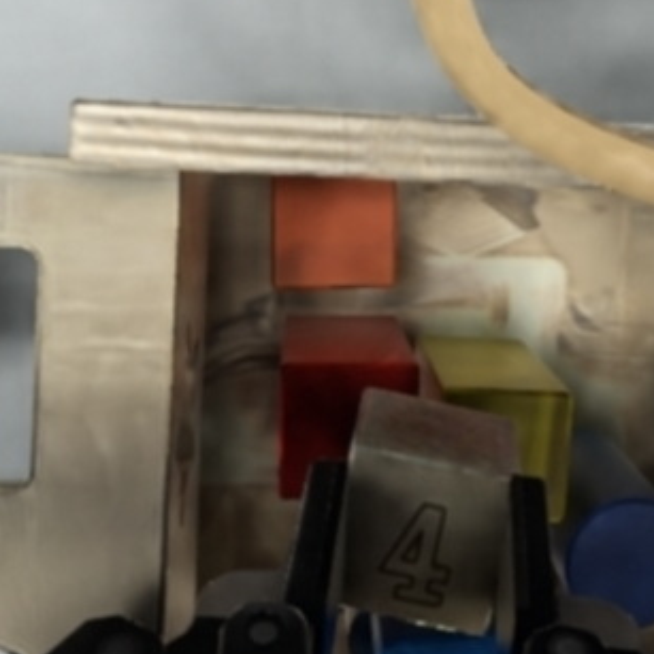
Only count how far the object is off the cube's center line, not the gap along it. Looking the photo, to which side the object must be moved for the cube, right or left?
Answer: Left

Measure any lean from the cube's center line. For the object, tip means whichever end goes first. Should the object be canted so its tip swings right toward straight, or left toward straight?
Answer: Left

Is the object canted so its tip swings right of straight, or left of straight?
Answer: Right

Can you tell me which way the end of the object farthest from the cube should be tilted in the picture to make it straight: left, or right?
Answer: Right

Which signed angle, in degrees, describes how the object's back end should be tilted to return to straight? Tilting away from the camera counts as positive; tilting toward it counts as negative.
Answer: -5°

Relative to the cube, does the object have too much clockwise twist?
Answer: Yes.

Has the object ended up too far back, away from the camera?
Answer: Yes

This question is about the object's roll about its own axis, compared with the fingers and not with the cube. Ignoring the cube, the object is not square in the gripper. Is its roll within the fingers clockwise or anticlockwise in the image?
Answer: Clockwise

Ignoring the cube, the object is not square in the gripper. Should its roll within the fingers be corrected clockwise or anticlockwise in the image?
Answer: Anticlockwise
